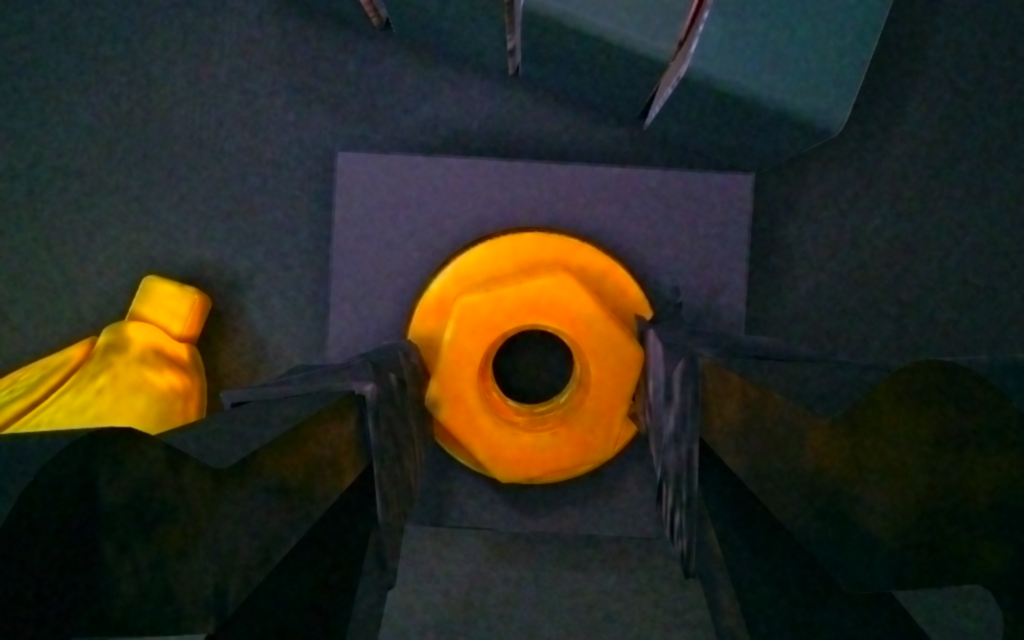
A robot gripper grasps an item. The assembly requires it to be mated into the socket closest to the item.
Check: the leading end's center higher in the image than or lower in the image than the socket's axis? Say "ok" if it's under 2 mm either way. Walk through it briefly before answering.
Leading end at (532, 359), socket at (531, 354)
Gap along the axis ≈ 5.1 mm
Pushed straight in, it lands at (532, 356)
Its miss has a component of 1.7 px down in the image
Scale that way ≈ 7.07 px/mm
Offset = 1.7 / 7.07 = 0.2 mm
=> ok
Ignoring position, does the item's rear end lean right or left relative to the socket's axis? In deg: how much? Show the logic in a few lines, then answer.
Leading end at (532, 359)
10 mm back along its center line: (534, 375)
If it were straight, that would be at (534, 366)
The difference has a component of 0.2 px left
At about 8.13 px/mm, that's 0.2 / 8.13 = 0.0 mm
Its rear end leans asin(0.0 / 10) = 0° that way
=> 0°
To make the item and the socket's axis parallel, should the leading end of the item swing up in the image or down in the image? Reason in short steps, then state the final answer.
Leading end at (532, 359)
10 mm back along its center line: (534, 375)
If it were straight, that would be at (534, 366)
The difference has a component of 9.8 px down in the image
At about 8.11 px/mm, that's 9.8 / 8.11 = 1.2 mm
Its rear end leans asin(1.2 / 10) = 7° that way, so its leading end points up in the image
=> Down
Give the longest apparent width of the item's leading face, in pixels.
255 px
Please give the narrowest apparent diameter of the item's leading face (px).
248 px
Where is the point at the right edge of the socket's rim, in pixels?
(659, 354)
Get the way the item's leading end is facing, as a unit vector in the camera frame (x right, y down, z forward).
[0.01, -0.15, 0.99]
